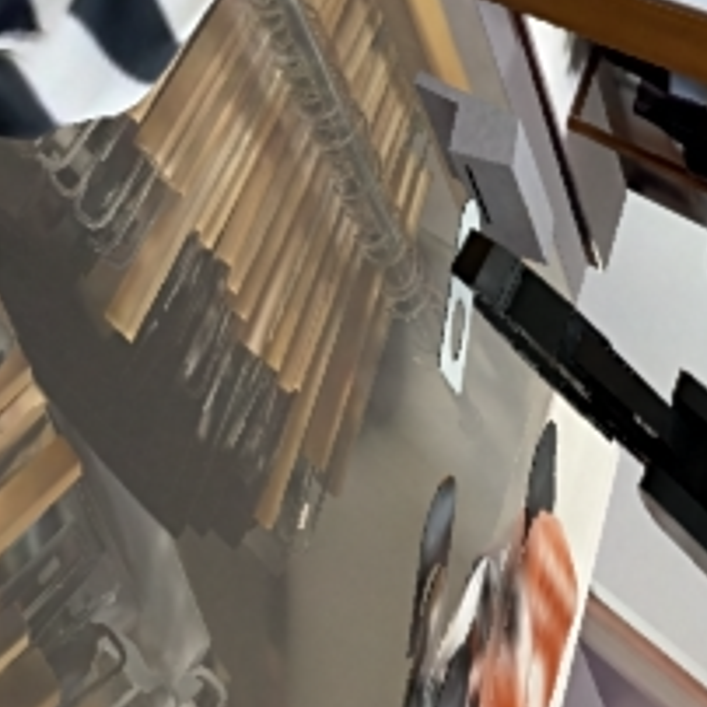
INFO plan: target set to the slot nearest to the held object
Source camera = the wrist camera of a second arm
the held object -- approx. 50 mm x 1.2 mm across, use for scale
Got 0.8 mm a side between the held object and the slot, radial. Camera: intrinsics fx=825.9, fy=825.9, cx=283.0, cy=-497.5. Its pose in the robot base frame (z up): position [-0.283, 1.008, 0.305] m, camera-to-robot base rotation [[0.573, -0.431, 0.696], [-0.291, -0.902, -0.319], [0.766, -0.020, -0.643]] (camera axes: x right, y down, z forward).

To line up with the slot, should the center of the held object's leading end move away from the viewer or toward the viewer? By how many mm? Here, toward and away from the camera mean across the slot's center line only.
Can't tell exactly from this view: probably between 12.0 mm toward and 8.0 mm away. I'd look again from closer, or from another side.
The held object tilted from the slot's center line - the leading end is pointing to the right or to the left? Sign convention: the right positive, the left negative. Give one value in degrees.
-2
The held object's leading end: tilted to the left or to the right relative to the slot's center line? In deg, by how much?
Left, 2°
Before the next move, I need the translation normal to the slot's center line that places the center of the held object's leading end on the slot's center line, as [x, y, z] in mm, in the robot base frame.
[0.6, 4.5, 3.2]
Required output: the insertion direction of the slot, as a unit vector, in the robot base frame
[0.98, 0.03, -0.22]
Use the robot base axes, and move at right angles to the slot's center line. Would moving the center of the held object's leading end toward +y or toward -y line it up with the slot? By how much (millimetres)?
Unclear from this view: somewhere between 2.0 mm -y and 14.0 mm +y. I'd look again from closer, or from another side.
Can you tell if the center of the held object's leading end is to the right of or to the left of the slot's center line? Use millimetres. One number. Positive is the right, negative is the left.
-1.7
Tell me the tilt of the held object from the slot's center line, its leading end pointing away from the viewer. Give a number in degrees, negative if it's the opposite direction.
-7
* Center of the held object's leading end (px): (474, 202)
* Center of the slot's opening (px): (478, 195)
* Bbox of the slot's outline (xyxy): [467, 170, 489, 219]
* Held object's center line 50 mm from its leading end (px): (460, 298)
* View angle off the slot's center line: 66°
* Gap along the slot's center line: 2.4 mm
